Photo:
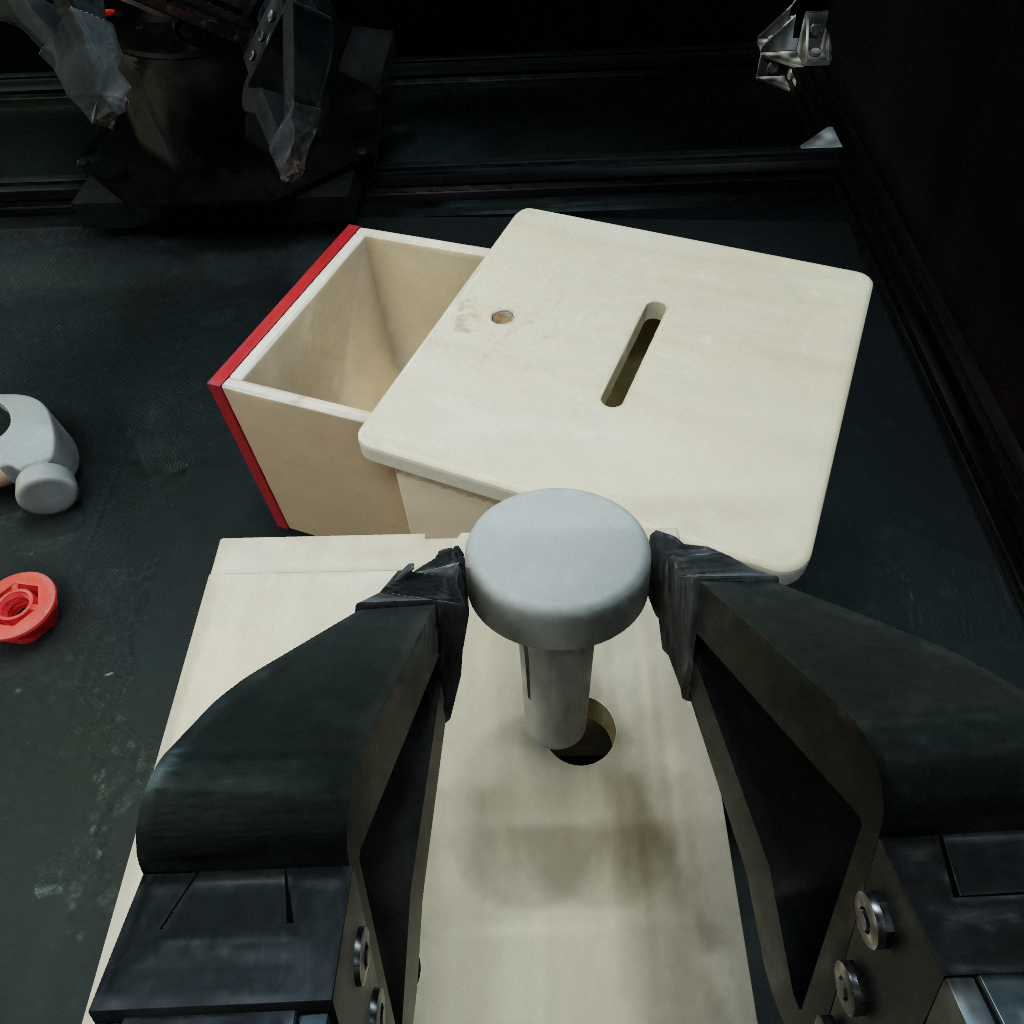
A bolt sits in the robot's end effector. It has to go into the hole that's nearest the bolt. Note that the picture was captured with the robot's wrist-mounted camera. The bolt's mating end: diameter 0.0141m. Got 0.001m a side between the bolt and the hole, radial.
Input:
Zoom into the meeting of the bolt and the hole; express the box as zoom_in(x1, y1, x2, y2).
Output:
zoom_in(430, 630, 680, 880)
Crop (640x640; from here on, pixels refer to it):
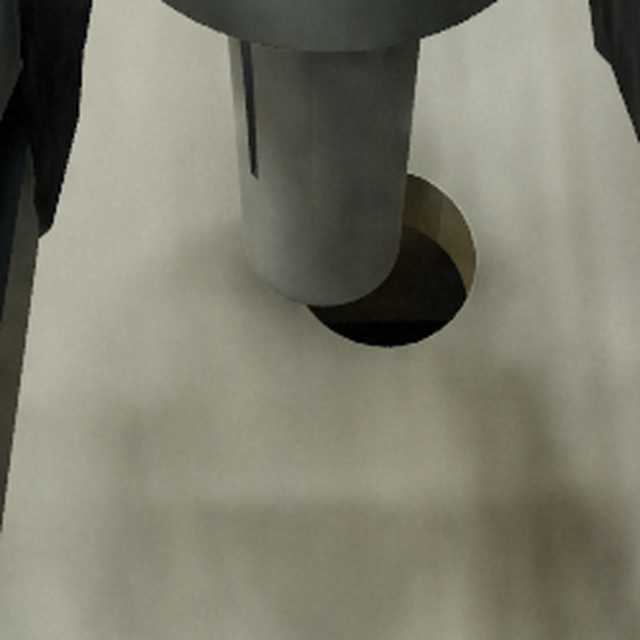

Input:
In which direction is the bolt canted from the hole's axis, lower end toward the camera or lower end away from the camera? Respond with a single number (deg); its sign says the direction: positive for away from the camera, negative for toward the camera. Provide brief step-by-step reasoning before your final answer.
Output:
If it were straight, the bolt would be seen about 22° from end-on
It's seen about 34° from end-on
Its upper end leans 34 - 22 = 12° away from the camera, so its lower end points toward the camera
Final answer: -12

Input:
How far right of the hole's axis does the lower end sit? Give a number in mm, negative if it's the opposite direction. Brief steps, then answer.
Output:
Lower end at (321, 240), hole at (382, 255)
Gap along the axis ≈ 2.2 mm
Pushed straight in, it lands at (321, 250)
Its miss has a component of 61.5 px left
Scale that way ≈ 11.29 px/mm
Offset = 61.5 / 11.29 = 5.4 mm
Final answer: -5.4

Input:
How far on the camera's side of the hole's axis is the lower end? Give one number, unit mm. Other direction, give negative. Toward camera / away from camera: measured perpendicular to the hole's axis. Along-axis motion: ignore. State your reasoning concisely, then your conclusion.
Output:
Lower end at (321, 240), hole at (382, 255)
Gap along the axis ≈ 2.2 mm
Pushed straight in, it lands at (321, 250)
Its miss has a component of 1.4 px away from the camera
Scale that way ≈ 10.81 px/mm
Offset = 1.4 / 10.81 = 0.1 mm
Final answer: -0.1
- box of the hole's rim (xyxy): [290, 169, 475, 346]
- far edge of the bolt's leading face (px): (324, 175)
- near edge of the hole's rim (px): (380, 346)
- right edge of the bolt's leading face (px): (400, 244)
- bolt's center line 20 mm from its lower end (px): (323, 96)
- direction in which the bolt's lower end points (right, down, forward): [0.03, 0.76, 0.65]
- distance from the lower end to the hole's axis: 5.4 mm
